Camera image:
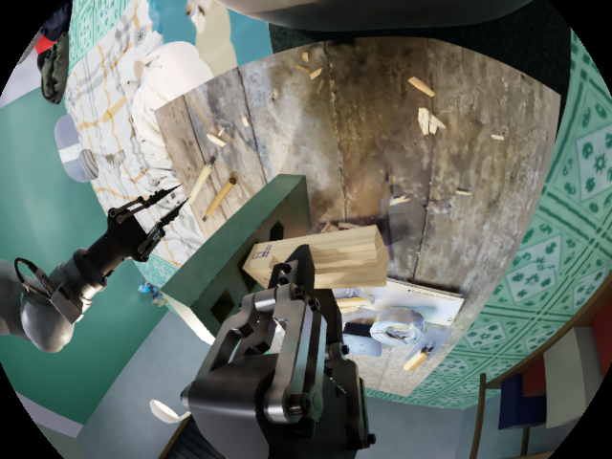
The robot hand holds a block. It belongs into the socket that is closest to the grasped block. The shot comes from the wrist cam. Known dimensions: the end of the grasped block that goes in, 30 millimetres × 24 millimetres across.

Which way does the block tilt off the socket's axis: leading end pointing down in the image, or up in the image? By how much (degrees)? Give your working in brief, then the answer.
Leading end at (260,266)
50 mm back along its center line: (311,263)
If it were straight, that would be at (316,281)
The difference has a component of 15.5 px up in the image
At about 1.39 px/mm, that's 15.5 / 1.39 = 11.2 mm
Its tail end leans asin(11.2 / 50) = 13° that way, so its leading end points down in the image
So: down, 13 degrees
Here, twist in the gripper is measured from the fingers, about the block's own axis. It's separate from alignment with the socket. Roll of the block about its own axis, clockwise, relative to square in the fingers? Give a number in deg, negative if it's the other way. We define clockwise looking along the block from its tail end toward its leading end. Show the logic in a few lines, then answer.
Across its leading end, its midline runs from (254,279) to (265,255)
Square in the fingers, that would run from (252,277) to (266,257)
So it's rolled about 11° counterclockwise
So: -11
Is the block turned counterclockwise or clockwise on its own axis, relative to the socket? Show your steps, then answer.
Across its leading end, its midline runs from (254,279) to (265,255)
Matched to the socket, that would run from (252,277) to (266,257)
So it's rolled about 11° counterclockwise
So: counterclockwise
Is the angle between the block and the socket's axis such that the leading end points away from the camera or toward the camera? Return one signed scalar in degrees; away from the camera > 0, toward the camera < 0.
+16
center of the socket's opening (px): (252,267)
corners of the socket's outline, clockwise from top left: (256,241), (265,269), (249,293), (236,264)
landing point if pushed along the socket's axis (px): (252,264)
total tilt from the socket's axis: 21 degrees
